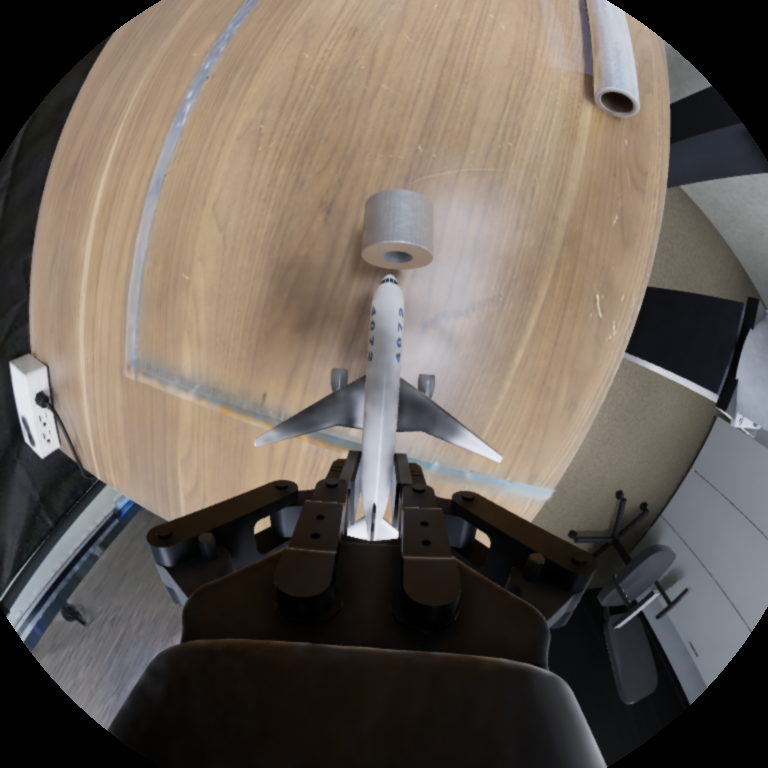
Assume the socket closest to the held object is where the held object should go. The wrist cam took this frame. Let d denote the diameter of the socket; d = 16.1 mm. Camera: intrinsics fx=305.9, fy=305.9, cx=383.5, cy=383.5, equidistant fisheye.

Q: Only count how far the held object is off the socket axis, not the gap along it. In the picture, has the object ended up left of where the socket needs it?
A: Yes
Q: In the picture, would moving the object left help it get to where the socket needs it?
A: No
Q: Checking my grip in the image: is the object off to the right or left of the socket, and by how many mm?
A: Left, 3.2 mm
